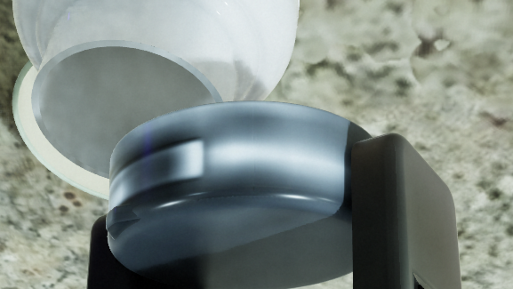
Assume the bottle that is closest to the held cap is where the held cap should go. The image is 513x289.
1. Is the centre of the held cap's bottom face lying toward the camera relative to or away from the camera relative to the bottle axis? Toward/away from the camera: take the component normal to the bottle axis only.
toward
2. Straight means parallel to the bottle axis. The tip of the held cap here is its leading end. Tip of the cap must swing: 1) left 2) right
2
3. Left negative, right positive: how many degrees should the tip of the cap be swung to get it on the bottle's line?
9°
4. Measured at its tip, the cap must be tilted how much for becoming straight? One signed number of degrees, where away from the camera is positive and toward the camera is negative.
+16°
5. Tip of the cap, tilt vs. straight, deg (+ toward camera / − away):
16°
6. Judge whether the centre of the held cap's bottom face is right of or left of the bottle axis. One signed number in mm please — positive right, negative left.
19
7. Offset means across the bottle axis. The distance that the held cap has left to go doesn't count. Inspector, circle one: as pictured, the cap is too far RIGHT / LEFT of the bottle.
Right
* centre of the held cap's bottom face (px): (245, 164)
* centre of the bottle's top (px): (130, 118)
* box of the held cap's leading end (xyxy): [110, 98, 380, 214]
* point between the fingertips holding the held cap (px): (265, 197)
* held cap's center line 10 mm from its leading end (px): (247, 227)
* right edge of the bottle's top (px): (228, 137)
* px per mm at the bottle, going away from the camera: 4.4
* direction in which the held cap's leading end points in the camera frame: [-0.02, -0.92, 0.40]
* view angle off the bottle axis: 46°
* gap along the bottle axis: 9 mm
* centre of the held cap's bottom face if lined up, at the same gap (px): (119, 159)
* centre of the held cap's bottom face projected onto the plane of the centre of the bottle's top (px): (250, 123)
